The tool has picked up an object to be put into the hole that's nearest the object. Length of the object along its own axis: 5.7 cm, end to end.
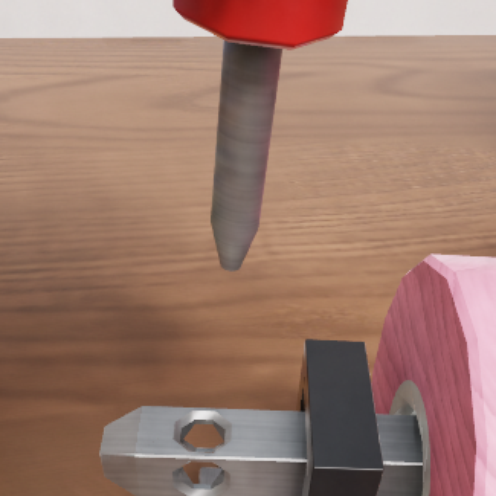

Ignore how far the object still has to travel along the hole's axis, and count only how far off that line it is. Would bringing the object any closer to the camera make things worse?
Yes
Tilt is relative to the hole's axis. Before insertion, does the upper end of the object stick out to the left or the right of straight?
right
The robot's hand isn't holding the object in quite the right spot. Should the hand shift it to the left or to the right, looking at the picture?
It should shift it to the left.
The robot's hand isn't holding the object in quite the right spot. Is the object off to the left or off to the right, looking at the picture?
It's off to the right.
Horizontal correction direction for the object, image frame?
left
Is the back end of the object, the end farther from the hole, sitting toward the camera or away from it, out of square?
Toward the camera
